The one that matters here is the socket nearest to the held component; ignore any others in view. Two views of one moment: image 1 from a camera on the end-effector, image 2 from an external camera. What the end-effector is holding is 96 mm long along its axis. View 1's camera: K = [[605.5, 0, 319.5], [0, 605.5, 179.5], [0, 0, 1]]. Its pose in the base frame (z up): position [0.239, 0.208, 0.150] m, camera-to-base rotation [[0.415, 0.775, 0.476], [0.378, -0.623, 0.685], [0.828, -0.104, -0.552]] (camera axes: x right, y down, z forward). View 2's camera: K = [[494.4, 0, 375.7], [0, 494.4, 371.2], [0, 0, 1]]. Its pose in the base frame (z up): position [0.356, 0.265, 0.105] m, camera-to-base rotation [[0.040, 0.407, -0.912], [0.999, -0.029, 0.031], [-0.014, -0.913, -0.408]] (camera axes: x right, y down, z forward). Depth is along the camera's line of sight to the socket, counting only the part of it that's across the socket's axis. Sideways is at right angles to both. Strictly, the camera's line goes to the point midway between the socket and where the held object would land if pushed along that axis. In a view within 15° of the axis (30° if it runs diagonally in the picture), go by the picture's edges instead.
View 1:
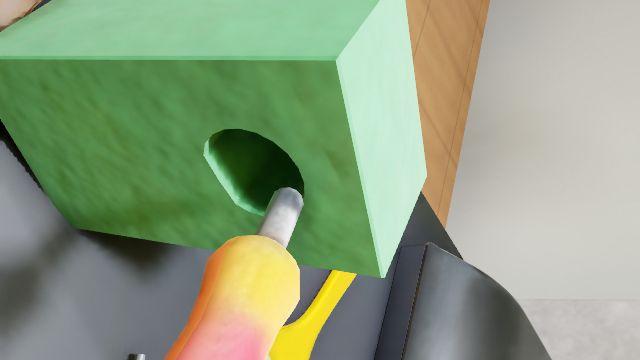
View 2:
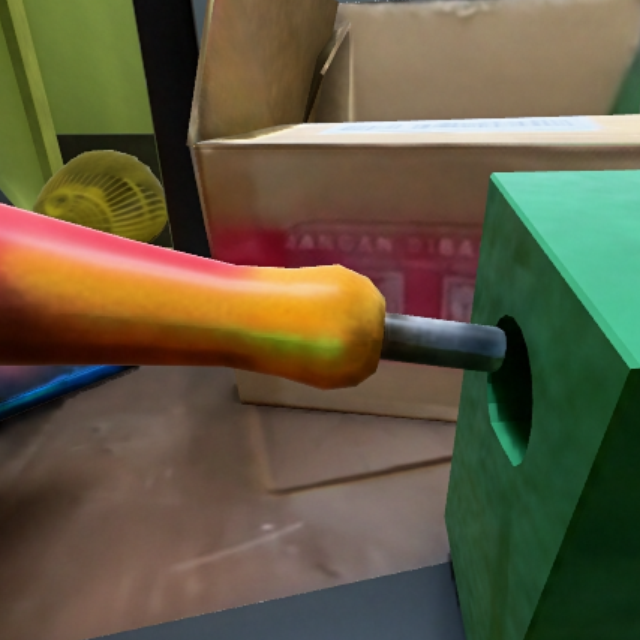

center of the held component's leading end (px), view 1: (289, 197)
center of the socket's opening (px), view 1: (252, 175)
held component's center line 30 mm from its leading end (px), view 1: (236, 318)
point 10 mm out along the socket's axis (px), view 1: (228, 207)
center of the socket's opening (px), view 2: (506, 391)
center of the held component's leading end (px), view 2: (498, 350)
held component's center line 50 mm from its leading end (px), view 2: (111, 300)
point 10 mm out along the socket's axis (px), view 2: (440, 393)
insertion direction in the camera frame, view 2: [1.00, -0.03, 0.03]
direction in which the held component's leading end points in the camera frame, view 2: [0.99, 0.12, 0.10]
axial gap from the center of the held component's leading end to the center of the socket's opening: 3.1 mm
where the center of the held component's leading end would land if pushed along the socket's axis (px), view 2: (521, 349)
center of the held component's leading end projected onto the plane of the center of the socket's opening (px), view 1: (295, 187)

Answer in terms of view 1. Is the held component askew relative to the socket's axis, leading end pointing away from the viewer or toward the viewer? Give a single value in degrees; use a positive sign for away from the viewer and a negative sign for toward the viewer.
8

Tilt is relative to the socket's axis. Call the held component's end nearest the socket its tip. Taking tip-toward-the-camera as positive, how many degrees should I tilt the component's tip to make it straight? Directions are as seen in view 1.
8 degrees

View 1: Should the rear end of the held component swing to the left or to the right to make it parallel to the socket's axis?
left

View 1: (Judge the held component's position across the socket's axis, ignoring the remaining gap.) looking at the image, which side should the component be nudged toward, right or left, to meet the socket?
left

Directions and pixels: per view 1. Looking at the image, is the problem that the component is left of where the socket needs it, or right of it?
It's right of it.

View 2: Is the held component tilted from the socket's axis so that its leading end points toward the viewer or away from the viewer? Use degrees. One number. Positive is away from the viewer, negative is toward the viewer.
4

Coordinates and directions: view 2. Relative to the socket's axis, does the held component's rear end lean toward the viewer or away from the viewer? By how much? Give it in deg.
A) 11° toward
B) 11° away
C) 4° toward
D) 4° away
C
